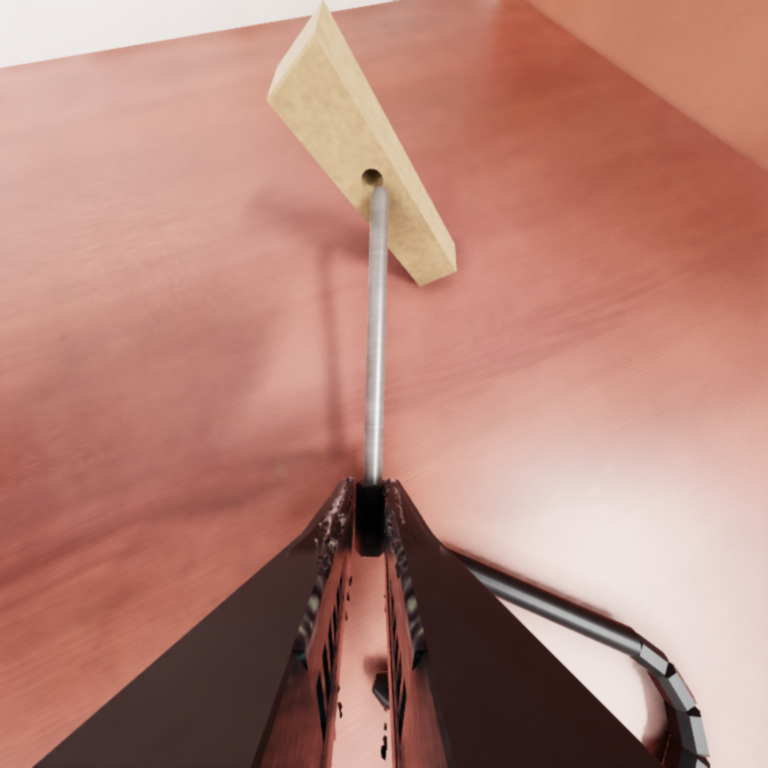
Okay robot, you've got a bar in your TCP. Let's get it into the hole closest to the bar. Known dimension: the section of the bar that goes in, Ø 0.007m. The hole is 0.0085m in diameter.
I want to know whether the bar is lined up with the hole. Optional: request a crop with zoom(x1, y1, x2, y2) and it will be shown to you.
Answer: zoom(290, 140, 430, 280)
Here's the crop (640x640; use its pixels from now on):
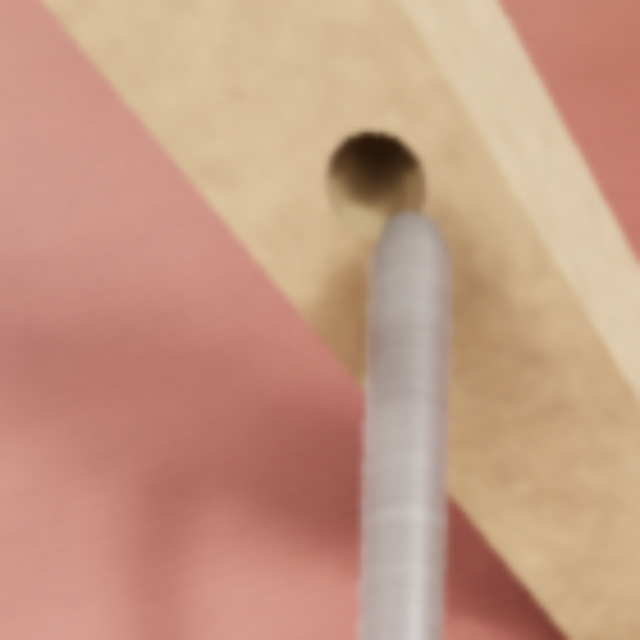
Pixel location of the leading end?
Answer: (411, 233)
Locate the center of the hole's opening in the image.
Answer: (375, 187)
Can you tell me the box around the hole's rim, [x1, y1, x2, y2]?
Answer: [325, 131, 426, 239]
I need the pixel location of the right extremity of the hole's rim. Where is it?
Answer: (426, 194)
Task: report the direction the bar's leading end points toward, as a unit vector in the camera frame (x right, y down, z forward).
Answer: [0.02, -1.00, 0.06]
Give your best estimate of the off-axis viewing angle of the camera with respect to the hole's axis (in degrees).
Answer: 32.7
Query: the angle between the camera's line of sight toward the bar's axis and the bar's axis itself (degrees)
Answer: 50.1
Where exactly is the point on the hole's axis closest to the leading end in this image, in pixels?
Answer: (373, 212)
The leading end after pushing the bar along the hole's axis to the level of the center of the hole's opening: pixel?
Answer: (413, 209)
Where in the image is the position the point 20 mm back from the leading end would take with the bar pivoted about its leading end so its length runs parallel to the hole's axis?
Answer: (400, 409)
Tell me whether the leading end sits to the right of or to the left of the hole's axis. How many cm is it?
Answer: 0.3 cm right
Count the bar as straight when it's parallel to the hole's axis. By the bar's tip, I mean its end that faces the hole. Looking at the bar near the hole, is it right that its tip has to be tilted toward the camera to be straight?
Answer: No
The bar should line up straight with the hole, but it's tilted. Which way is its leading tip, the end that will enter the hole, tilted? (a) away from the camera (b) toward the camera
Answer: b
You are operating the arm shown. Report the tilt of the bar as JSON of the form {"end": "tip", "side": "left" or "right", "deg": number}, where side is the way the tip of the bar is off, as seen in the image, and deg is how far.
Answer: {"end": "tip", "side": "left", "deg": 2.6}
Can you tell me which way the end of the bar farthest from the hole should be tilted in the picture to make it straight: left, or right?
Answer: Left
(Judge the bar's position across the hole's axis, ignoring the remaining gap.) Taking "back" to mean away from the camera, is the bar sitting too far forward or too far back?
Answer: too far back
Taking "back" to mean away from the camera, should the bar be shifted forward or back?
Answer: forward
